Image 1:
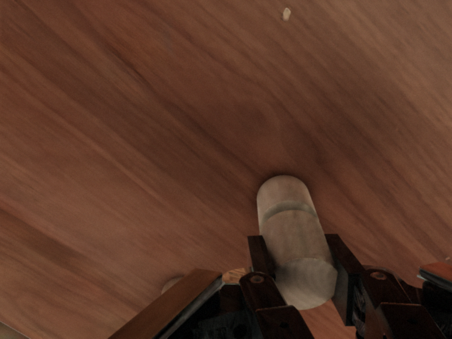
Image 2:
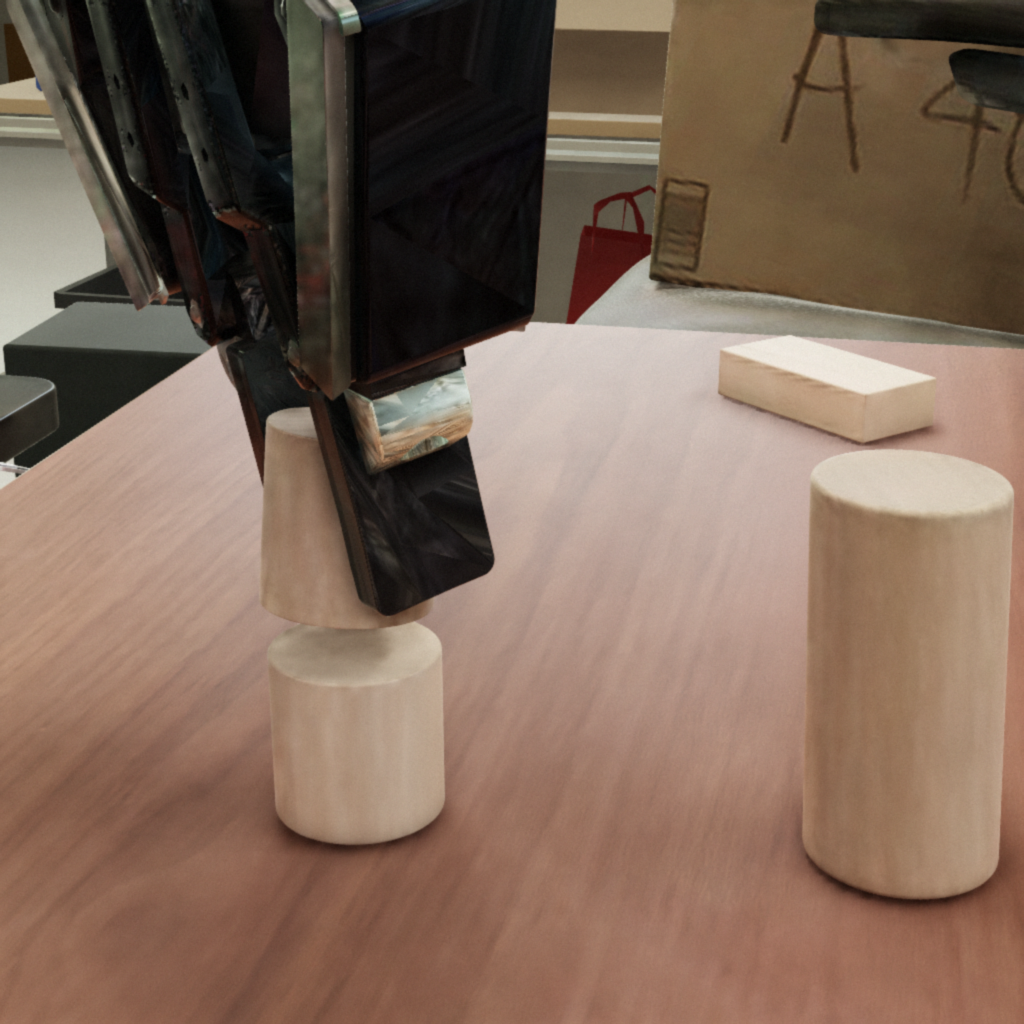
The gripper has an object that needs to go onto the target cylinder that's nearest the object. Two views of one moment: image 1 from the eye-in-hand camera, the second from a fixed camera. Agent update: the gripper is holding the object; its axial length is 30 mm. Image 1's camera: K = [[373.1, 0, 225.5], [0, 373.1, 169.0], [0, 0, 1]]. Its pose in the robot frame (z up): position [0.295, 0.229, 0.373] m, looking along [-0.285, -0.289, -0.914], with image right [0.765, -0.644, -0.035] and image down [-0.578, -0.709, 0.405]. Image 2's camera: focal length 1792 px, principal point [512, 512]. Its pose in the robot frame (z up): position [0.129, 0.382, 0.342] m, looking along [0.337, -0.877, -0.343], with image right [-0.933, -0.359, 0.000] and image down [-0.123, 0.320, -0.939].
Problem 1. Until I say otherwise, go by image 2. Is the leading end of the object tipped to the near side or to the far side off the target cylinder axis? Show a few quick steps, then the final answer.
If it were straight, the object would be seen about 67° from end-on
It's seen about 72° from end-on
Its tail end leans 72 - 67 = 5° to the far side, so its leading end points to the near side
Answer: near side

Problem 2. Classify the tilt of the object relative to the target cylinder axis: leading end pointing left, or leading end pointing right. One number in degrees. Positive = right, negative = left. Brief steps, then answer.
Leading end at [346, 601]
10 mm back along its center line: [348, 542]
If it were straight, that would be at [344, 544]
The difference has a component of 4.4 px right
At about 6.22 px/mm, that's 4.4 / 6.22 = 0.7 mm
Its tail end leans asin(0.7 / 10) = 4° that way, so its leading end points left
Answer: -4

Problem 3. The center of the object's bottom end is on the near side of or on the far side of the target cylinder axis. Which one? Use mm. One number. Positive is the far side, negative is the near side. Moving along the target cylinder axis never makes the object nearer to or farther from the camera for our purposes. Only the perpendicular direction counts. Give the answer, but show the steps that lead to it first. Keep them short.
Image 2: leading end at [346, 601], target cylinder at [354, 646]
Image 1: leading end at [290, 234], target cylinder at [289, 227]
Let g be the gap along the axis, d the offset away from image 2's camera, and s the offset to the right in image 2
s ≈ -1.1 mm
In image 2 it looks 7.4 mm out along the axis: 0.91 g + 0.41 d = 7.4
In image 1 it looks -0.2 mm across the axis (right is positive): 0.79 d - 0.61 s = -0.2
Solving: g = 8.6 mm, d = -1.1 mm
Answer: -1.1

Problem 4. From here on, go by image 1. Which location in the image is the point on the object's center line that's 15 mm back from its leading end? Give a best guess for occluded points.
[296, 257]

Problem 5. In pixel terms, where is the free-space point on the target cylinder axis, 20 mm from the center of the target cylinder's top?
[294, 252]

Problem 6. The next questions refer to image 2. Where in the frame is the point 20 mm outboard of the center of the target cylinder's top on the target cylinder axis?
[351, 533]

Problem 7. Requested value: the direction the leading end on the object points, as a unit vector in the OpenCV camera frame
[-0.06, 0.97, 0.25]

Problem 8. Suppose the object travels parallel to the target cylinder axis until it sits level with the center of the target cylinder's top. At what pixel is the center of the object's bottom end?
[348, 649]

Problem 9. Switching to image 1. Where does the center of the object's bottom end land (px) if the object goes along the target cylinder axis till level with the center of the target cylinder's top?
[288, 224]
